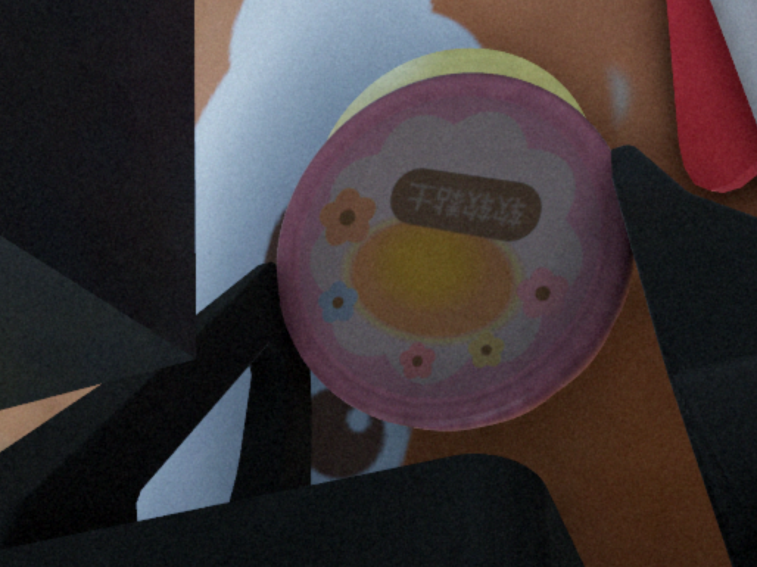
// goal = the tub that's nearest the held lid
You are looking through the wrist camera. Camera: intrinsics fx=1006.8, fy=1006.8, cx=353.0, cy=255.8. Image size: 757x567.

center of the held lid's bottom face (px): (456, 255)
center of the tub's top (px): (446, 186)
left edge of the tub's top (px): (309, 205)
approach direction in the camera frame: [0.39, 0.25, 0.89]
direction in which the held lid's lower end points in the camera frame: [0.41, 0.30, 0.86]
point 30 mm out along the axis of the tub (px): (384, 122)

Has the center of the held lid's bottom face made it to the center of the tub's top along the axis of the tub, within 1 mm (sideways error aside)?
no
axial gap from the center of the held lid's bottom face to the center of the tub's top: 6.4 mm
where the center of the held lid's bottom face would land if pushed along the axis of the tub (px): (467, 265)

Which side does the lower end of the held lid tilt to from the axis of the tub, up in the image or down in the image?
down

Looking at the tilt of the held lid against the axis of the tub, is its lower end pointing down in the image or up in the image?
down

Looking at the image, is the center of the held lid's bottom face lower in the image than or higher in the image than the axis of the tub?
lower

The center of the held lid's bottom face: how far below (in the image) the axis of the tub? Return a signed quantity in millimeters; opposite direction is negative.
14.5

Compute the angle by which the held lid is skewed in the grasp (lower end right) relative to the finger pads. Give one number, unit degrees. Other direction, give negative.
2

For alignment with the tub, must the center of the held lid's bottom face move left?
yes

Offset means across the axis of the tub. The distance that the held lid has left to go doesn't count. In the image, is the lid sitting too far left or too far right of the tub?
Right
